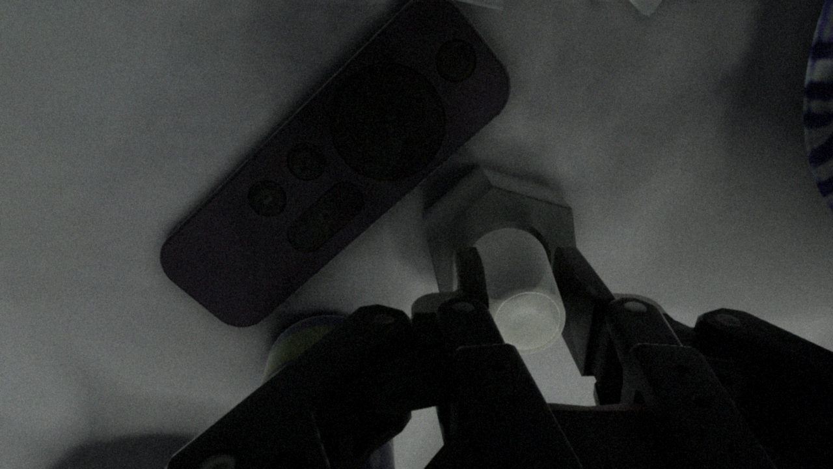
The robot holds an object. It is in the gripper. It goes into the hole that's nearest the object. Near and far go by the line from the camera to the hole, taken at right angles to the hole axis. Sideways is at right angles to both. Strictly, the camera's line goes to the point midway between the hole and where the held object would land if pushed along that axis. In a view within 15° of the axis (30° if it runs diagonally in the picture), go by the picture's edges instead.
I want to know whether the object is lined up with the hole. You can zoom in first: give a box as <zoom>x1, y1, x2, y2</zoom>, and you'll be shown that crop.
<zoom>420, 170, 610, 360</zoom>
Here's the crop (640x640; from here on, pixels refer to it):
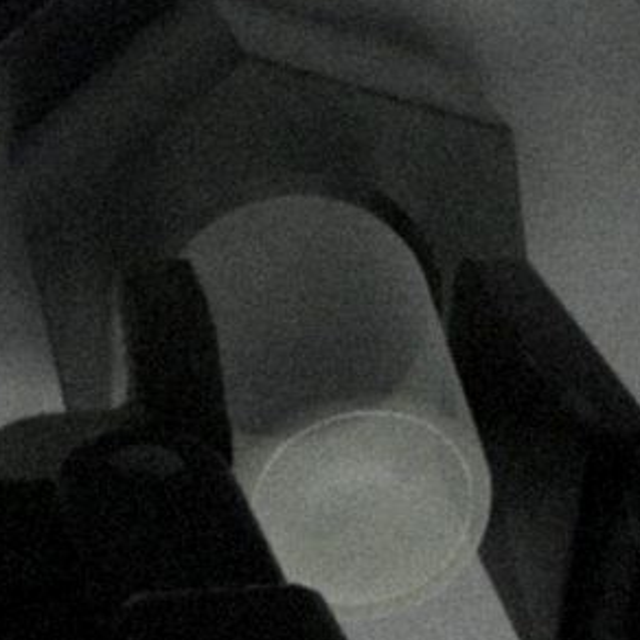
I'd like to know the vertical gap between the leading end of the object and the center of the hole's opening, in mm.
5 mm
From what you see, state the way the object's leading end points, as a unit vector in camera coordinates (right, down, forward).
[0.00, -0.39, 0.92]
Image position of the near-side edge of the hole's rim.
(230, 190)
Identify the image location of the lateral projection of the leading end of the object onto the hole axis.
(302, 335)
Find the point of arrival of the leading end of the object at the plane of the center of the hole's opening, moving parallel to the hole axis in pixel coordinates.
(281, 299)
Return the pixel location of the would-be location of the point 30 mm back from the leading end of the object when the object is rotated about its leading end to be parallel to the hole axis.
(369, 476)
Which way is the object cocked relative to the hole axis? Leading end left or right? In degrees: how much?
right, 3°
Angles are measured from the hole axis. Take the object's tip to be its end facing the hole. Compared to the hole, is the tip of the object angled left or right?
Right.
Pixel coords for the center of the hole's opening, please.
(291, 314)
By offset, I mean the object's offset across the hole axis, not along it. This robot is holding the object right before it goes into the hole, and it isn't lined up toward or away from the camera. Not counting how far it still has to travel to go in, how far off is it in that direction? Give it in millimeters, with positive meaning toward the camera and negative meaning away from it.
+2 mm
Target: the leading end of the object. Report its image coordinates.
(291, 319)
